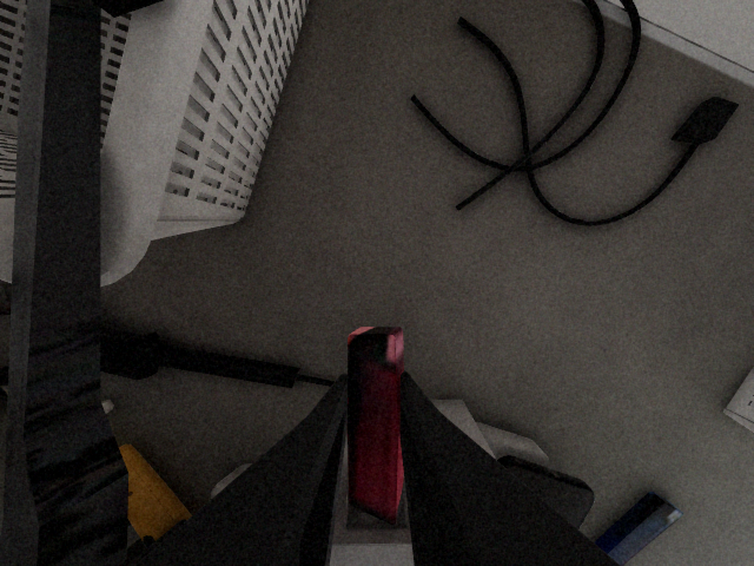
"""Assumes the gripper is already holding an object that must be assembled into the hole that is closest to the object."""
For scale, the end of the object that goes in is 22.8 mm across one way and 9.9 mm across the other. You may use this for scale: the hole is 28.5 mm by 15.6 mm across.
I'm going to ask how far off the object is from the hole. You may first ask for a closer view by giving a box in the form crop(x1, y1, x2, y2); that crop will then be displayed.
crop(240, 240, 530, 530)
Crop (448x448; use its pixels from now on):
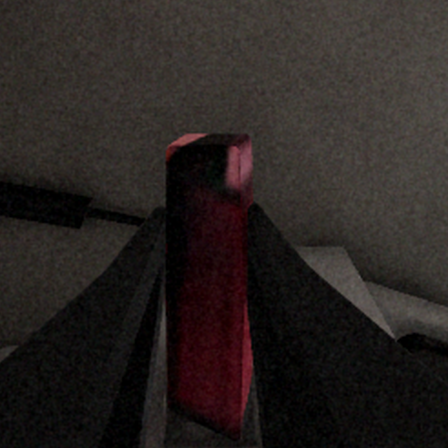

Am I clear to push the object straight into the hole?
Not yet. Roll the object 24° anticlockwise, as seen from its tail end. Then push it straight in.

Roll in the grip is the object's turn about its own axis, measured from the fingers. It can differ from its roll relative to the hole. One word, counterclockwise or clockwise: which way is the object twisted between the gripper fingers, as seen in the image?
clockwise

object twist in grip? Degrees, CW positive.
+24°
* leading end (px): (209, 411)
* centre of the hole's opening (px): (209, 417)
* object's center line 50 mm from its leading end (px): (207, 251)
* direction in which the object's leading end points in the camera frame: [0.01, 0.99, 0.14]
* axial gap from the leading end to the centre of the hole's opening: 4.6 mm
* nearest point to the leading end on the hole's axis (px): (209, 404)
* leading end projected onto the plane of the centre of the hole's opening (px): (209, 425)
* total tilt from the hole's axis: 0°
